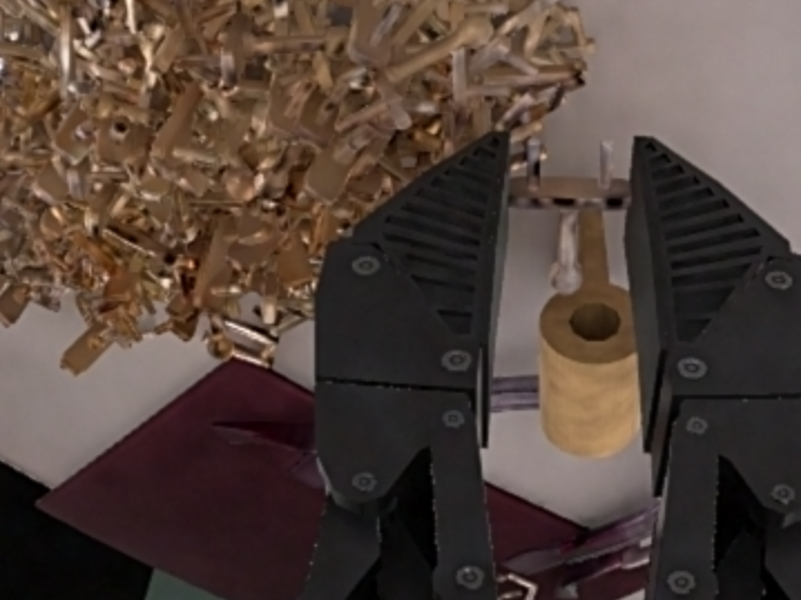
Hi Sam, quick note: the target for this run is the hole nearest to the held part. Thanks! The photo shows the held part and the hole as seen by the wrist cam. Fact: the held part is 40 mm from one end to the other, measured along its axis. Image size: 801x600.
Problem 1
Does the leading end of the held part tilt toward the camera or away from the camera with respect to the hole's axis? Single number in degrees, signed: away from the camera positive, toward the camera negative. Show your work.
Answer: Leading end at (565, 289)
30 mm back along its center line: (569, 181)
If it were straight, that would be at (566, 191)
The difference has a component of 10.0 px away from the camera
At about 3.14 px/mm, that's 10.0 / 3.14 = 3.2 mm
Its tail end leans asin(3.2 / 30) = 6° that way, so its leading end points toward the camera
So: -6
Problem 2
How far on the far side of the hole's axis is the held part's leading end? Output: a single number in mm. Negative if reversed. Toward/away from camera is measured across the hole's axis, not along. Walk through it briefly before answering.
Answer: Leading end at (565, 289), hole at (595, 321)
Gap along the axis ≈ 2.2 mm
Pushed straight in, it lands at (565, 296)
Its miss has a component of 24.9 px away from the camera
Scale that way ≈ 3.26 px/mm
Offset = 24.9 / 3.26 = 7.6 mm
So: 7.6
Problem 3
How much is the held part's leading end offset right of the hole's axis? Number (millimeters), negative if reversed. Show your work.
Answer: Leading end at (565, 289), hole at (595, 321)
Gap along the axis ≈ 2.2 mm
Pushed straight in, it lands at (565, 296)
Its miss has a component of 30.5 px left
Scale that way ≈ 4.43 px/mm
Offset = 30.5 / 4.43 = 6.9 mm
So: -6.9
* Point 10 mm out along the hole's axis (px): (596, 291)
